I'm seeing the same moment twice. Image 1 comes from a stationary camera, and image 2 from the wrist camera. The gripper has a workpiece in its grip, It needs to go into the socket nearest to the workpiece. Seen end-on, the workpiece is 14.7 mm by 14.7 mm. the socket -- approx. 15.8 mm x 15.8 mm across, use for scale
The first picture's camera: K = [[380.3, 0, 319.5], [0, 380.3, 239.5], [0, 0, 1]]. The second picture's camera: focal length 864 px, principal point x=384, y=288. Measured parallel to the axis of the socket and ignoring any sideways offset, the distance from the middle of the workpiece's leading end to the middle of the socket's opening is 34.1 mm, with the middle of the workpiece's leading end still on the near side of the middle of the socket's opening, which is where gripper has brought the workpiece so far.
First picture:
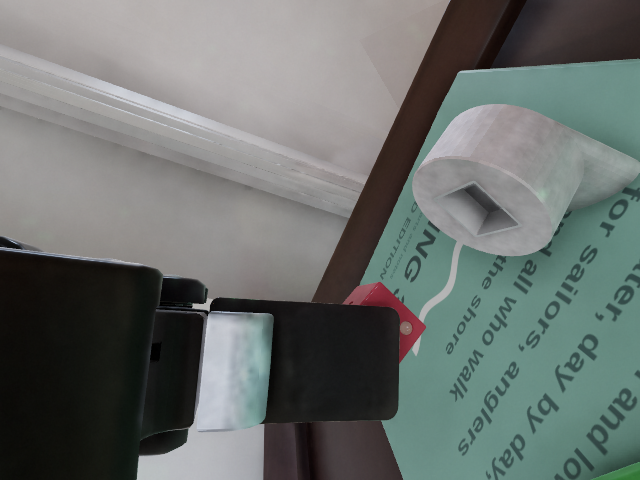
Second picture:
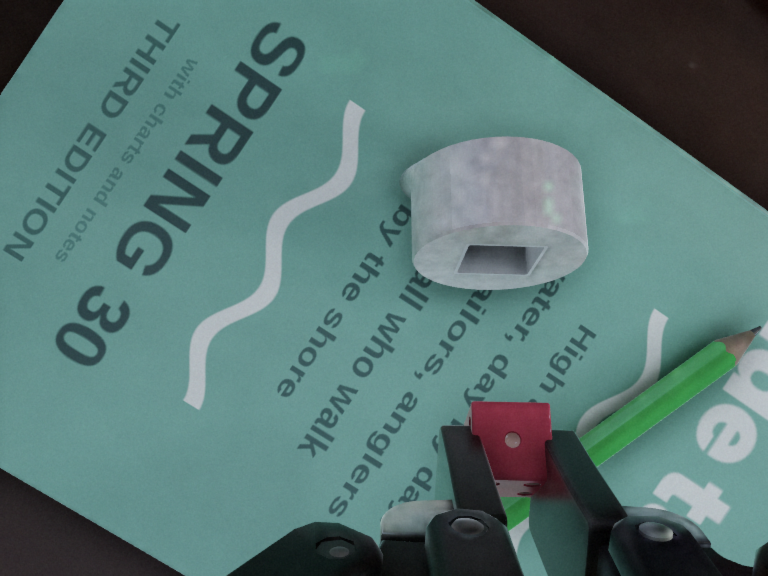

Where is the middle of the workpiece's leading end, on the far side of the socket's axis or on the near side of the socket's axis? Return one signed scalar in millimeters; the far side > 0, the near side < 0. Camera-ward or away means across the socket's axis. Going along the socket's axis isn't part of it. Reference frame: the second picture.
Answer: -5.4

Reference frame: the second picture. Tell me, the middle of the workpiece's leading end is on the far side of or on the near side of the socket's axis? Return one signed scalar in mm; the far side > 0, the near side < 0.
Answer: -5.4

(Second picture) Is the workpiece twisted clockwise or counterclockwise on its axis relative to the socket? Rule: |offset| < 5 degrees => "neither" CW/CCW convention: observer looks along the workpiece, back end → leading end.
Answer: neither

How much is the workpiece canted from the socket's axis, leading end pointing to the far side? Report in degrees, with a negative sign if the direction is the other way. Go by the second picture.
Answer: +6

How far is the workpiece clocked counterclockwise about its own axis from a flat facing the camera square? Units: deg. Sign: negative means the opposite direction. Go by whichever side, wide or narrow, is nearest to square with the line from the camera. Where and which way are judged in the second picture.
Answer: -9
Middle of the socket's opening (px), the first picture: x=474, y=211
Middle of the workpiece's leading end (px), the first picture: x=390, y=304
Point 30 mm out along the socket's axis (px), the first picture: x=418, y=303
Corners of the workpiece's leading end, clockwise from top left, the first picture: x=357, y=285, x=380, y=280, x=428, y=326, x=398, y=324
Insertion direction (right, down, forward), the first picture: [0.58, -0.76, 0.31]
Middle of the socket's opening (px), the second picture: x=499, y=260
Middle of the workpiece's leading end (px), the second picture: x=505, y=413
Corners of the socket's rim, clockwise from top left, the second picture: x=469, y=245, x=544, y=247, x=526, y=274, x=456, y=272
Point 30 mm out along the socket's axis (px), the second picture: x=506, y=398
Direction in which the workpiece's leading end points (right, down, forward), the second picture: [0.02, -0.90, 0.43]
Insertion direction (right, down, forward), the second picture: [0.00, -0.94, 0.34]
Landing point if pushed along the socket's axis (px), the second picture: x=496, y=251
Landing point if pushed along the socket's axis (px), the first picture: x=457, y=200

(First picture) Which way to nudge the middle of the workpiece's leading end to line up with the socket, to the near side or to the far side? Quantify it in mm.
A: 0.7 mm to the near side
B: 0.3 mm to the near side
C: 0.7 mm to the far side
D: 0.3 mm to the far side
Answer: C

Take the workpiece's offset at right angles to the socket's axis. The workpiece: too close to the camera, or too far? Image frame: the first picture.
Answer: Too close
